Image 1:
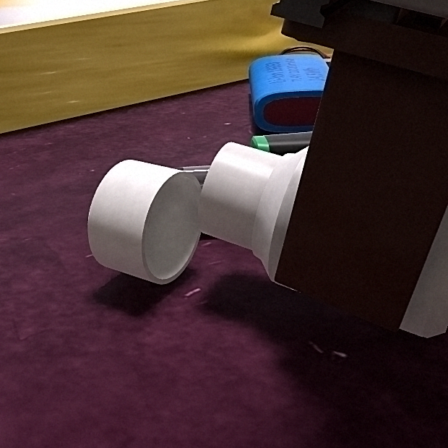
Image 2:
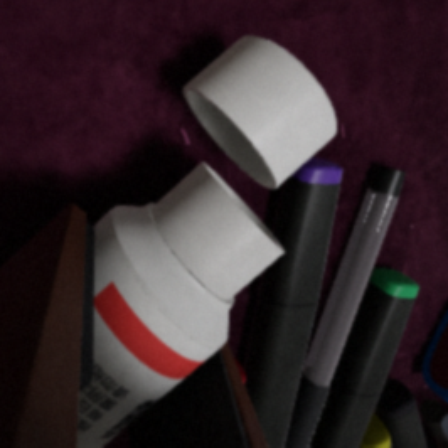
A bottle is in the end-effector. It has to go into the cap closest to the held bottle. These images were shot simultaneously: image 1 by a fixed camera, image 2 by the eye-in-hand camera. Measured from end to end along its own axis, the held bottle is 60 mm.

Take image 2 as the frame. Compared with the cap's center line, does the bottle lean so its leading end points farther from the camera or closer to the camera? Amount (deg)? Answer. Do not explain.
Closer, 10°
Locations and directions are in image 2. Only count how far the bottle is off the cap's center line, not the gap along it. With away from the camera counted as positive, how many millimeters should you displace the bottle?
3.5 mm
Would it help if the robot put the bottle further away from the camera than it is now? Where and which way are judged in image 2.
Yes
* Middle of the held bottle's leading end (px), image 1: (218, 188)
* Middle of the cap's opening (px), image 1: (174, 228)
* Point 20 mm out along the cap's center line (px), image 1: (243, 246)
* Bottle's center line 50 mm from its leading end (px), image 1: (420, 251)
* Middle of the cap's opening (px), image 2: (227, 138)
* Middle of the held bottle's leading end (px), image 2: (242, 204)
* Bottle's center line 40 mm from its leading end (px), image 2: (107, 324)
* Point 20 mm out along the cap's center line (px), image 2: (160, 196)
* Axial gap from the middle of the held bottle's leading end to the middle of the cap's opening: 7.9 mm
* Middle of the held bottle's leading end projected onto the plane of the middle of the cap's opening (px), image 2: (270, 180)
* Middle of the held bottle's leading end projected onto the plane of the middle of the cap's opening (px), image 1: (192, 182)
